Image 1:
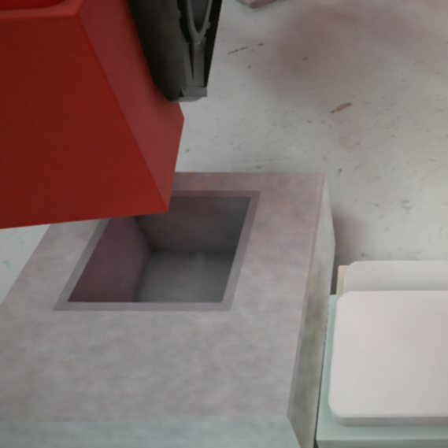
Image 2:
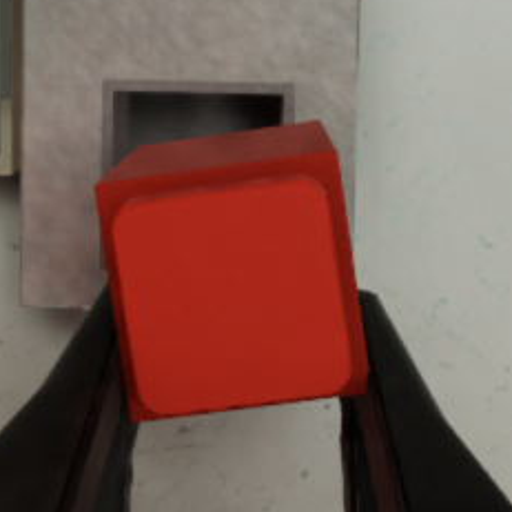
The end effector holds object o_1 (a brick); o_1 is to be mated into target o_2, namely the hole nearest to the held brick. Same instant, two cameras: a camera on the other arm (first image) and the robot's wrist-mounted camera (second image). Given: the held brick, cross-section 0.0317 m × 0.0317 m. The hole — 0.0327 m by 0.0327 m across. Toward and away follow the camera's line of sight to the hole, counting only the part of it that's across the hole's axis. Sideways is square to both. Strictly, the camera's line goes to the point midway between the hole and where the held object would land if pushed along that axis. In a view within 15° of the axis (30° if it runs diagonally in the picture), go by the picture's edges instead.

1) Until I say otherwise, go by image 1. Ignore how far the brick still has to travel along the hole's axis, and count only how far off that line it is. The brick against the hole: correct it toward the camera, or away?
toward the camera
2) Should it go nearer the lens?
Yes
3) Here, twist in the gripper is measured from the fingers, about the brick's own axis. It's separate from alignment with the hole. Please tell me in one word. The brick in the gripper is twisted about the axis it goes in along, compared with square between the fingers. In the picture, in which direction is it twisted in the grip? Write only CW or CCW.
CCW
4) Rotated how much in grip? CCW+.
+10°
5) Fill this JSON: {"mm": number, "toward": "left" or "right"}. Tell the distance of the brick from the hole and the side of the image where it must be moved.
{"mm": 4.8, "toward": "right"}
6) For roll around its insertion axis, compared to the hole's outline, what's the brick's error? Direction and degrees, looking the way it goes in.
Counterclockwise 10°
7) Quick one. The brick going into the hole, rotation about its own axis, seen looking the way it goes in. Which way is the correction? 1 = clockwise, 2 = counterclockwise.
1
